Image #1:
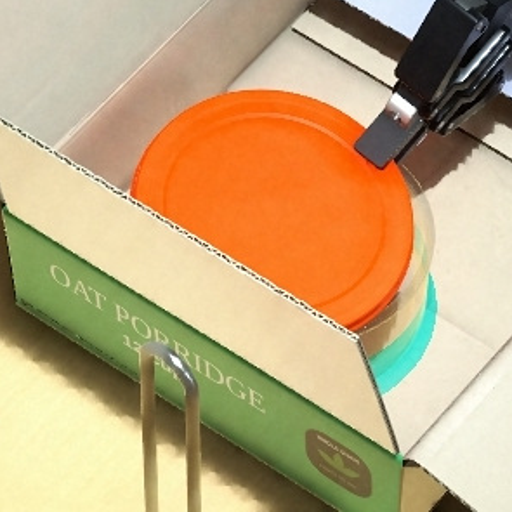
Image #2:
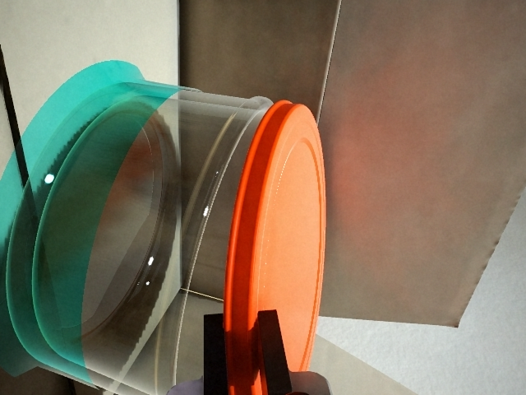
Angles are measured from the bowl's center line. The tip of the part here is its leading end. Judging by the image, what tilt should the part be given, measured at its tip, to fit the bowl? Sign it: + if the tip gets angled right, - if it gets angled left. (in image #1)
10°
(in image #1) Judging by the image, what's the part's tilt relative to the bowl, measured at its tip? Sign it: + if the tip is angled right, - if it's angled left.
-10°
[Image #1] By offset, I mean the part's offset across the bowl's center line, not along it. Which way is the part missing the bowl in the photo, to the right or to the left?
It's missing it to the left.
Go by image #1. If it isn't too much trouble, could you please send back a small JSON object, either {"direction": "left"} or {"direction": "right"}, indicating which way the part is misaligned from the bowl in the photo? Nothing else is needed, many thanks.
{"direction": "left"}
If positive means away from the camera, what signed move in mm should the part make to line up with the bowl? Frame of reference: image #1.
+6.0 mm
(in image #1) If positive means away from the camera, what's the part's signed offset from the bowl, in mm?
-6.0 mm
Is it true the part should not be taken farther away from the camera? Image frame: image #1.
No
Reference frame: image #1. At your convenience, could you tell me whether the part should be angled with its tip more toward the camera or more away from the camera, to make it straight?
Toward
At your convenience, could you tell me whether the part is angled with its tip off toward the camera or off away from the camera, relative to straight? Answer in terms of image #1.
Away
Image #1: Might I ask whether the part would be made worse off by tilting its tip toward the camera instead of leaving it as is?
No
